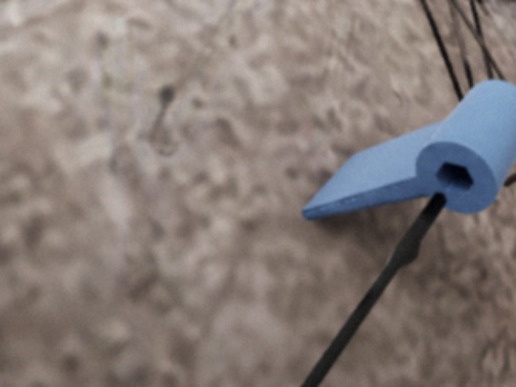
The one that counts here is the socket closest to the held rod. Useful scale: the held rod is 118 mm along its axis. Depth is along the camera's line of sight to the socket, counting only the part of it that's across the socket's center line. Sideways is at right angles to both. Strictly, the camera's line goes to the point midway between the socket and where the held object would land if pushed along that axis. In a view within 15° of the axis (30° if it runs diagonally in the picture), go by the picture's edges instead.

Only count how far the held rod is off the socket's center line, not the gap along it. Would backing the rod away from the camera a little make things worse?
Yes
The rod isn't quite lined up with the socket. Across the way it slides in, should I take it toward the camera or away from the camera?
toward
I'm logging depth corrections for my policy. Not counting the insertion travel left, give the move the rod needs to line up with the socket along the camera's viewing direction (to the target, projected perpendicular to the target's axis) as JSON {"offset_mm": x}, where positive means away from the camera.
{"offset_mm": -4}
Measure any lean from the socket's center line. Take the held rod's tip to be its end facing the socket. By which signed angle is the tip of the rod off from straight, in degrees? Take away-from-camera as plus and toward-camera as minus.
+4°
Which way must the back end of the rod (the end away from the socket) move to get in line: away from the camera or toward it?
Away from the camera
